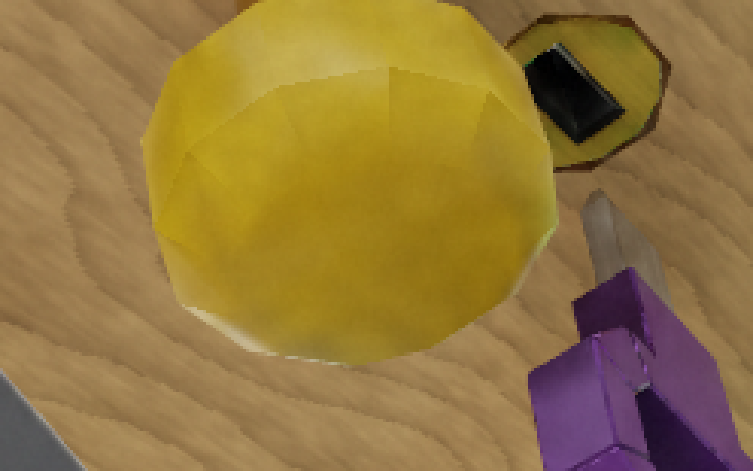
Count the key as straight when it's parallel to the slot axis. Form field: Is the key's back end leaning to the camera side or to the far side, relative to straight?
The back end leans 6° to the camera side.
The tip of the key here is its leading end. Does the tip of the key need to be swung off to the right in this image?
No.
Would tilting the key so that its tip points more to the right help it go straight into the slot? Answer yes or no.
no
